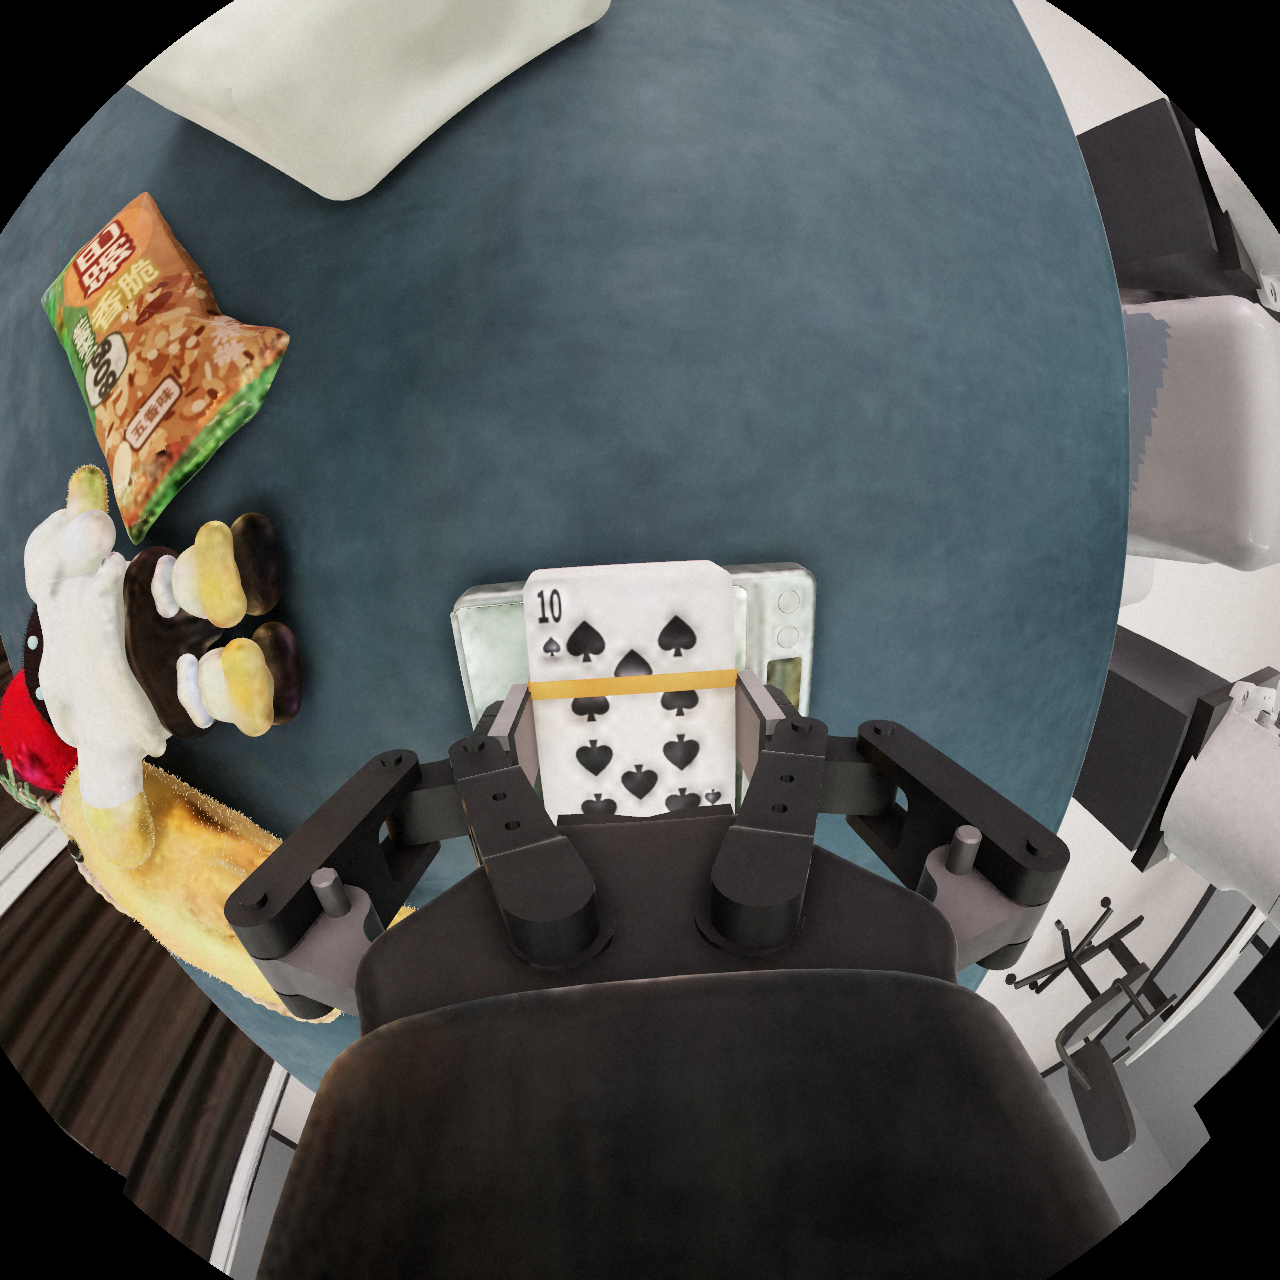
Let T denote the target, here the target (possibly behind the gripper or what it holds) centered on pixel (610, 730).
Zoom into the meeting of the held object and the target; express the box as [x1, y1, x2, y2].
[300, 310, 960, 970]
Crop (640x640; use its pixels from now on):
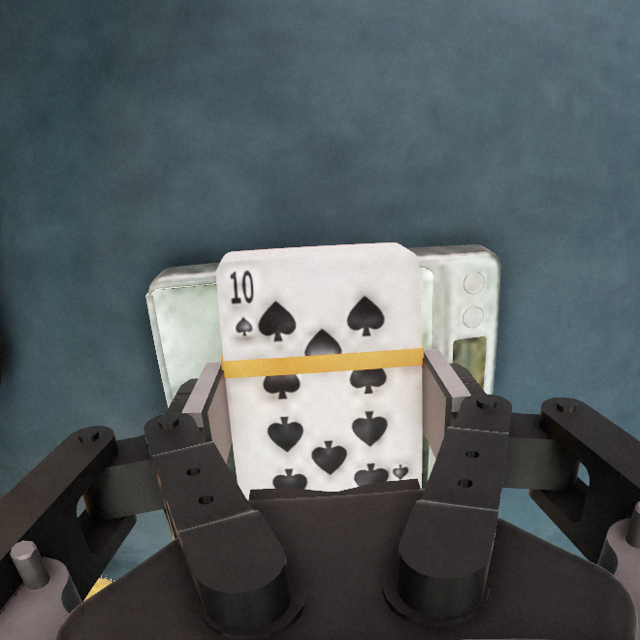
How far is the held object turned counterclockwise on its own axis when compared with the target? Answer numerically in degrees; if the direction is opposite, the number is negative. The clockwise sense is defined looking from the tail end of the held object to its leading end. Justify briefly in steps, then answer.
Across its leading end, its midline runs from [230, 385] to [410, 374]
Matched to the target, that would run from [230, 387] to [410, 373]
So it's rolled about 1° clockwise
=> -1
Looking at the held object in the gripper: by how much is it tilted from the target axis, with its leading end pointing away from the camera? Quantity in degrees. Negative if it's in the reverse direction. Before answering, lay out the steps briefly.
If it were straight, the held object would be seen about 27° from end-on
It's seen about 16° from end-on
Its tail end leans 27 - 16 = 11° toward the camera, so its leading end points away from the camera
=> 11
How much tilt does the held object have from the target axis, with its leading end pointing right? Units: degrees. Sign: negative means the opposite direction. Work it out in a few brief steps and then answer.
Leading end at [320, 380]
10 mm back along its center line: [321, 389]
If it were straight, that would be at [322, 395]
The difference has a component of 0.5 px left
At about 3.29 px/mm, that's 0.5 / 3.29 = 0.2 mm
Its tail end leans asin(0.2 / 10) = 1° that way, so its leading end points right
=> 1
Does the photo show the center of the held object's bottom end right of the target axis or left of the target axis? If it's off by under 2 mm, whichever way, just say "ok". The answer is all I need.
right
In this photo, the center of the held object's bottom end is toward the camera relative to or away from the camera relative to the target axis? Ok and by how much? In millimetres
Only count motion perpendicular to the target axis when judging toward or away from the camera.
toward, 18.8 mm
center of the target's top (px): [300, 407]
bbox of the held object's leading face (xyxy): [218, 241, 411, 501]
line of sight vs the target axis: 30 deg
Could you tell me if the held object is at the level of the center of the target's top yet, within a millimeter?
no
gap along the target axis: 16.3 mm
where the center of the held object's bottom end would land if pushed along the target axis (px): [318, 359]
